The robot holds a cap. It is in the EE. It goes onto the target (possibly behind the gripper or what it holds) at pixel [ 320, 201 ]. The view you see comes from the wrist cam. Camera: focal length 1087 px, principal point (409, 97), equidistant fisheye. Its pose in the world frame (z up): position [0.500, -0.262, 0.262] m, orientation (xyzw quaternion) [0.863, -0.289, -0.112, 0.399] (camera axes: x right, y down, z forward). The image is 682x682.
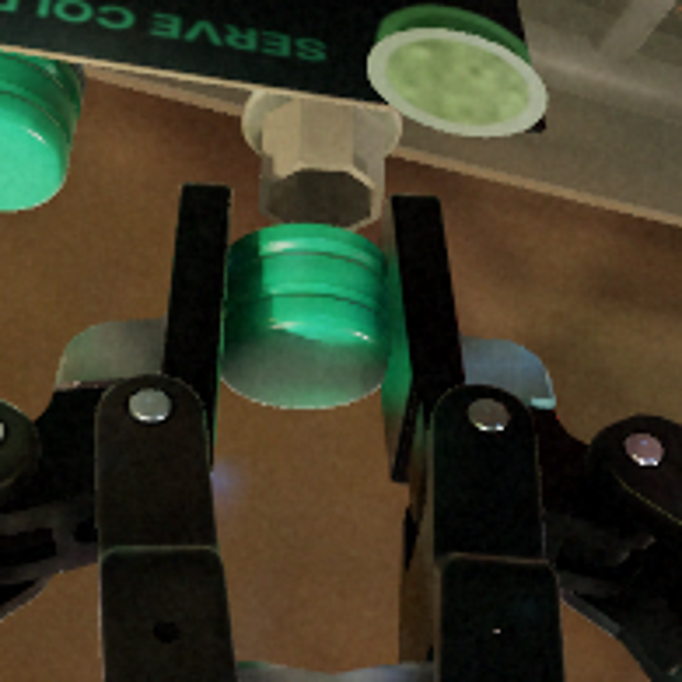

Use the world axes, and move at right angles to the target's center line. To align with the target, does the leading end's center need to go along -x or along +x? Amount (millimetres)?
+x, 1.2 mm

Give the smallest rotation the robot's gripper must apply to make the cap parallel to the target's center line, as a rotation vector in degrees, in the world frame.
[1, -2, 0]

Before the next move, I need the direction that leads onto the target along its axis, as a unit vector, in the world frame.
[0.00, 0.00, -1.00]

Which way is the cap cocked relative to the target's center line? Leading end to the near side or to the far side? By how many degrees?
Far side, 2 degrees

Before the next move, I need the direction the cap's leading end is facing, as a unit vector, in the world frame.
[-0.03, -0.01, -1.00]

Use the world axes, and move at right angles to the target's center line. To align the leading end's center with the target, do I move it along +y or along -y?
-y
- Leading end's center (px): (303, 272)
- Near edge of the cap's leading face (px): (303, 220)
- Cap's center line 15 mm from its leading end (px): (303, 362)
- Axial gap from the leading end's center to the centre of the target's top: 13.6 mm
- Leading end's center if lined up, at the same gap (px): (319, 276)
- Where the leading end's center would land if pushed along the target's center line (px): (305, 197)
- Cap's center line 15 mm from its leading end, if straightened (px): (301, 364)
